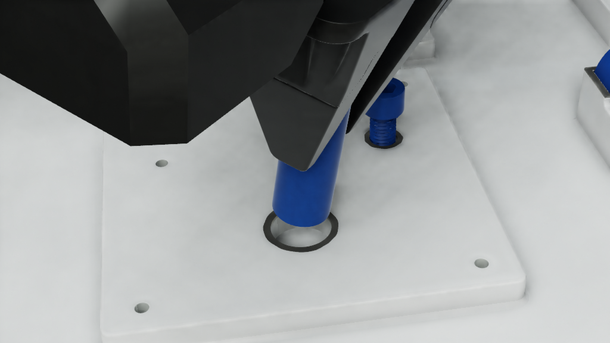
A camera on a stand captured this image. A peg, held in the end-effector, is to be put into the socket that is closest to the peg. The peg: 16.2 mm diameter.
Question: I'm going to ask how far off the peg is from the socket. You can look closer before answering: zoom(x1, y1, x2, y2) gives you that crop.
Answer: zoom(220, 130, 360, 270)
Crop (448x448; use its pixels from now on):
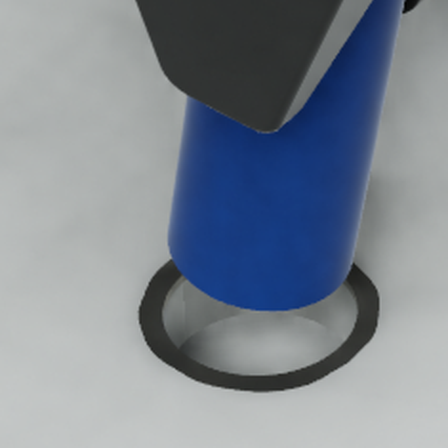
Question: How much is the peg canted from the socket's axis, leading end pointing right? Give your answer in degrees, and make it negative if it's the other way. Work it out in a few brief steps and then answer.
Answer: Leading end at (259, 247)
10 mm back along its center line: (274, 164)
If it were straight, that would be at (256, 156)
The difference has a component of 17.8 px right
At about 11.86 px/mm, that's 17.8 / 11.86 = 1.5 mm
Its upper end leans asin(1.5 / 10) = 9° that way, so its leading end points left
Final answer: -9
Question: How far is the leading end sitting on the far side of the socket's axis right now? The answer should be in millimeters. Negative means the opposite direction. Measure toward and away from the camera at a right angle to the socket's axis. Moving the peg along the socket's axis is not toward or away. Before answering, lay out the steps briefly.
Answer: Leading end at (259, 247), socket at (260, 310)
Gap along the axis ≈ 7.1 mm
Pushed straight in, it lands at (262, 310)
Its miss has a component of 0.4 px to the near side
Scale that way ≈ 7.43 px/mm
Offset = 0.4 / 7.43 = 0.1 mm
Final answer: -0.1
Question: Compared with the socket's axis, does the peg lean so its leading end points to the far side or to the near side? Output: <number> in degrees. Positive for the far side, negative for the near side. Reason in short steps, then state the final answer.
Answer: If it were straight, the peg would be seen about 51° from end-on
It's seen about 46° from end-on
Its upper end leans 51 - 46 = 5° to the near side, so its leading end points to the far side
Final answer: 5
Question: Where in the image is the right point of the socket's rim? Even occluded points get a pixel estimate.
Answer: (358, 306)
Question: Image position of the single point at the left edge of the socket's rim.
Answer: (161, 314)
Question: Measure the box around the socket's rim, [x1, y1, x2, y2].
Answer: [162, 248, 357, 374]
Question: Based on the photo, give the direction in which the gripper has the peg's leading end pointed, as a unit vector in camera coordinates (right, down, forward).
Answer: [-0.12, 0.73, 0.67]
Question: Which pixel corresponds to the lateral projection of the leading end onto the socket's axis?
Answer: (257, 247)
